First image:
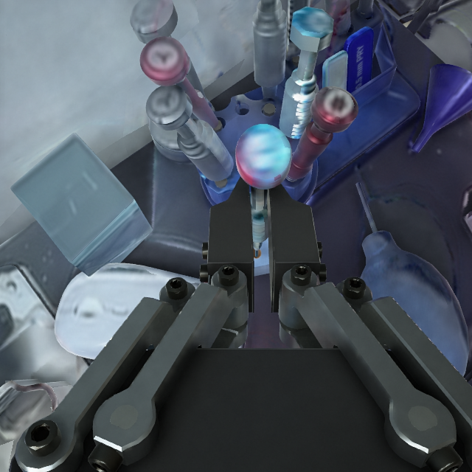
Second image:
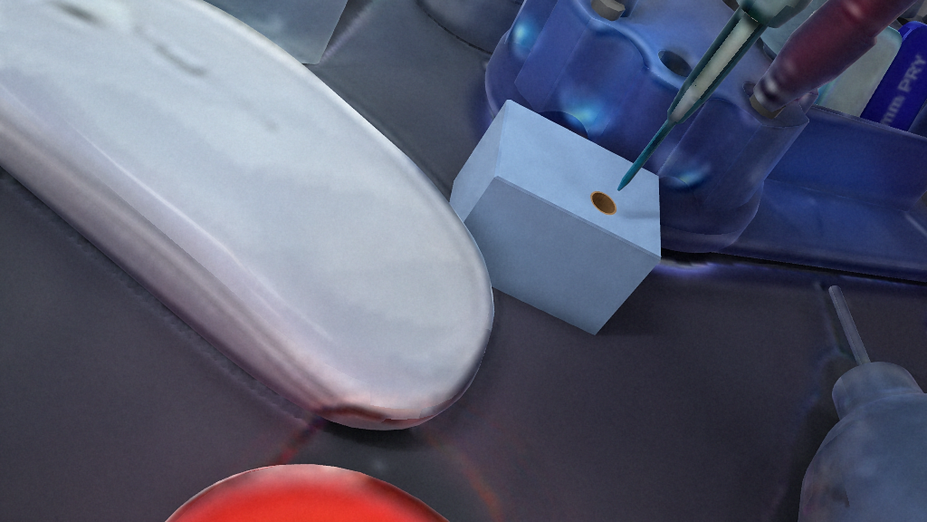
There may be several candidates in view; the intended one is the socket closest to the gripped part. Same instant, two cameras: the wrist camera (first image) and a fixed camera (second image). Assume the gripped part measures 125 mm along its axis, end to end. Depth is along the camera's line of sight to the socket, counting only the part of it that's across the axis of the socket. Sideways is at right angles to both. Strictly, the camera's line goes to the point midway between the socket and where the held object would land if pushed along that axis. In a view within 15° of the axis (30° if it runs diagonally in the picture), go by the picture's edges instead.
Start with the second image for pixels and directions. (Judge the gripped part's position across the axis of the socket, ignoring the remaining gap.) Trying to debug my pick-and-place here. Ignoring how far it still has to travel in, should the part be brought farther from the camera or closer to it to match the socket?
Farther
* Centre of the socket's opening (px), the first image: (256,253)
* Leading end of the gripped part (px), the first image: (256,256)
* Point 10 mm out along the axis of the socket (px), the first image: (256,248)
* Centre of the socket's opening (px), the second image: (603,203)
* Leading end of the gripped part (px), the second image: (618,190)
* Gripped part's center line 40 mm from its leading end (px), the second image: (747,22)
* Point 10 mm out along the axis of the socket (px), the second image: (631,167)
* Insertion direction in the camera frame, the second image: [-0.46, 0.65, 0.61]
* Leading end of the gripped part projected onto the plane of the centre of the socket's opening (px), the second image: (600,212)
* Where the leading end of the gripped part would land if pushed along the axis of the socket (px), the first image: (256,259)

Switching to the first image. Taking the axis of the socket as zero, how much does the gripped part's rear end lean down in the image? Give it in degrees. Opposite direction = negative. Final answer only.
-1
